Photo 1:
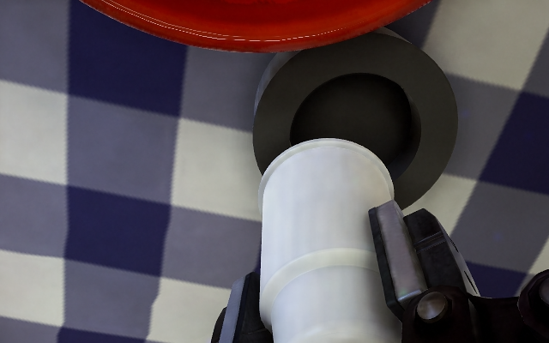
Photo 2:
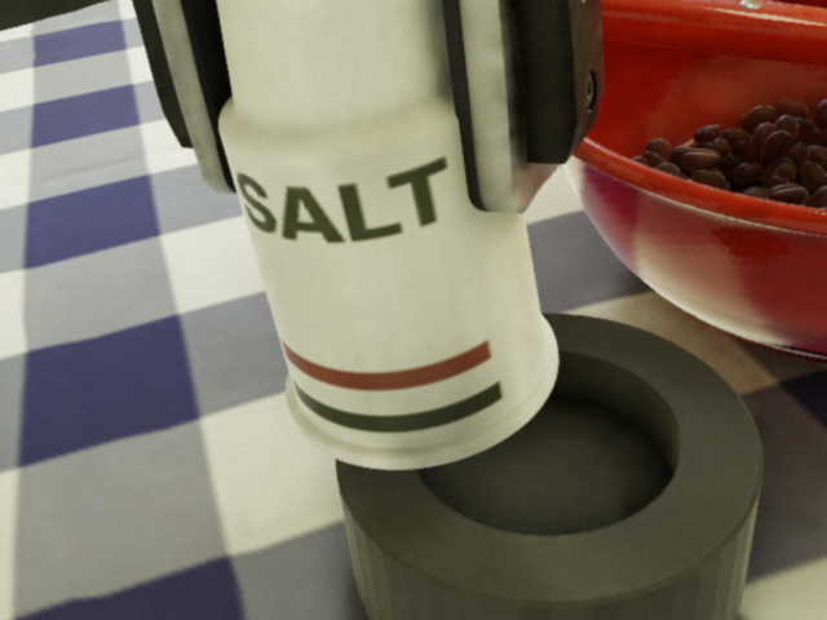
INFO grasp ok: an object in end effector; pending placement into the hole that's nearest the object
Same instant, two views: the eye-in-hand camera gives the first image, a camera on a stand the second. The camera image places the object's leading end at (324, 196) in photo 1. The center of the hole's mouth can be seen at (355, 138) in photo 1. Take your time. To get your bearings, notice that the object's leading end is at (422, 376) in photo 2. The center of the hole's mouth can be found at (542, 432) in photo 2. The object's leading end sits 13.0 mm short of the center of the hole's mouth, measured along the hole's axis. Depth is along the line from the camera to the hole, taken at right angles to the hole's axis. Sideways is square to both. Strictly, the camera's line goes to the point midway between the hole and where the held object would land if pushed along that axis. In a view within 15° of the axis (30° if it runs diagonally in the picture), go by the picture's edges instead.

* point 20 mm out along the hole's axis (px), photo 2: (541, 339)
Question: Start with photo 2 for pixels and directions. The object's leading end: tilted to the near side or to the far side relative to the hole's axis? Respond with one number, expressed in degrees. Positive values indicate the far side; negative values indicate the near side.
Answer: 0.5
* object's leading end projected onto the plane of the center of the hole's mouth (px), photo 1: (320, 179)
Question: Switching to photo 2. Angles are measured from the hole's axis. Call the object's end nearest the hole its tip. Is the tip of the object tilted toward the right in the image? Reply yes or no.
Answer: yes
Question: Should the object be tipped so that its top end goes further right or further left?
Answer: right
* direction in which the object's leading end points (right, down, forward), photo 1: [0.02, -0.50, 0.86]
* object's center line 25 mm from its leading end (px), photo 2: (393, 250)
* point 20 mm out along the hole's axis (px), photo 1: (366, 161)
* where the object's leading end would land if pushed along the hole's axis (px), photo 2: (428, 433)
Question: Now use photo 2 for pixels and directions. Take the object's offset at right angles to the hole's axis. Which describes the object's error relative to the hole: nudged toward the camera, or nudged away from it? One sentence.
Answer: It's nudged away from the camera.
